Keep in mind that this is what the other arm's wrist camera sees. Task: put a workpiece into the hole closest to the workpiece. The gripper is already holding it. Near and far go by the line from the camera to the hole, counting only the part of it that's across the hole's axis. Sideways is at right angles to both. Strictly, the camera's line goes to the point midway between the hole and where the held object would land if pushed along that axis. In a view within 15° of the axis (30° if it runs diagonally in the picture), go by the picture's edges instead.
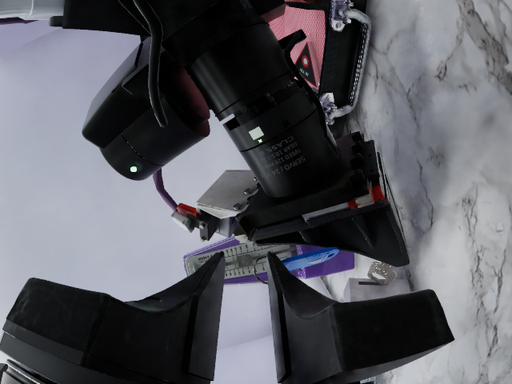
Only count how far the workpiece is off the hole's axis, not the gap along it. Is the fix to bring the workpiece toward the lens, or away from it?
Toward the lens, 2.7 mm.
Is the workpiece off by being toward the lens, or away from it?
Away from the lens, 2.7 mm.
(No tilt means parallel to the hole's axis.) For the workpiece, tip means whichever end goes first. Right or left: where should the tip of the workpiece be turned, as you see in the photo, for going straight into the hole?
right
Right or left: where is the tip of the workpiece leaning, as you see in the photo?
left
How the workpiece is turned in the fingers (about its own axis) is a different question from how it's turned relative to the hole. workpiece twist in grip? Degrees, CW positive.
+20°
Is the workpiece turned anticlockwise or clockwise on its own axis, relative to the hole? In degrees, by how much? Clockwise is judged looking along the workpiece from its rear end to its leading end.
clockwise, 29°
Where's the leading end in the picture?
[376, 281]
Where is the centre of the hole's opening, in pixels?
[372, 283]
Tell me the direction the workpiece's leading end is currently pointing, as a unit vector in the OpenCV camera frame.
[-0.05, 0.81, 0.59]
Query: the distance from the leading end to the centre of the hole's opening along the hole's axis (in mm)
2.5 mm
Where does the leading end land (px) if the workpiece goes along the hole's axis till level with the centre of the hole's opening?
[375, 282]
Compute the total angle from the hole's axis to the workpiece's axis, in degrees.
6°
